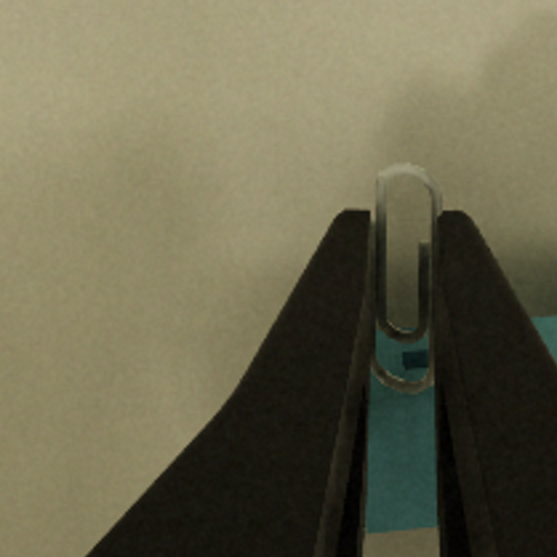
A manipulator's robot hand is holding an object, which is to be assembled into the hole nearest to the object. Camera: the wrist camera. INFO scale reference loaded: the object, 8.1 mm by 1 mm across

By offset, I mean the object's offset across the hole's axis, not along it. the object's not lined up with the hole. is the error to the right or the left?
to the left
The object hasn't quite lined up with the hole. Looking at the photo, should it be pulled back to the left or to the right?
It should be pulled back to the right.
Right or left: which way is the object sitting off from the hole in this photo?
left
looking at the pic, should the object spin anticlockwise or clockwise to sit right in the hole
anticlockwise
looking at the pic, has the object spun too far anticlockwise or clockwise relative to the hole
clockwise
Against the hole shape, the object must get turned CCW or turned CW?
CCW
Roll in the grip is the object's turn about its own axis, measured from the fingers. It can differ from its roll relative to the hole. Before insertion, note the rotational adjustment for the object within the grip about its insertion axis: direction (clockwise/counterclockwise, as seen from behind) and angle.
Counterclockwise, 18°
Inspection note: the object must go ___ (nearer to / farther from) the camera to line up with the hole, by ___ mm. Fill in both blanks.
Farther from, 6.1 mm
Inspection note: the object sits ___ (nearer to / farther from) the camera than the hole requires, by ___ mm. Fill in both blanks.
Nearer to, 6.1 mm
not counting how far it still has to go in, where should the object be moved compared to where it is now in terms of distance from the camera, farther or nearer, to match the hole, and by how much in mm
farther, 6.1 mm
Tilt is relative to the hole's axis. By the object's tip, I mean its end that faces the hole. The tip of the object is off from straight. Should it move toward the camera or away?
toward
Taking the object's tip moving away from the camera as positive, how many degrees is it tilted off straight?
5°
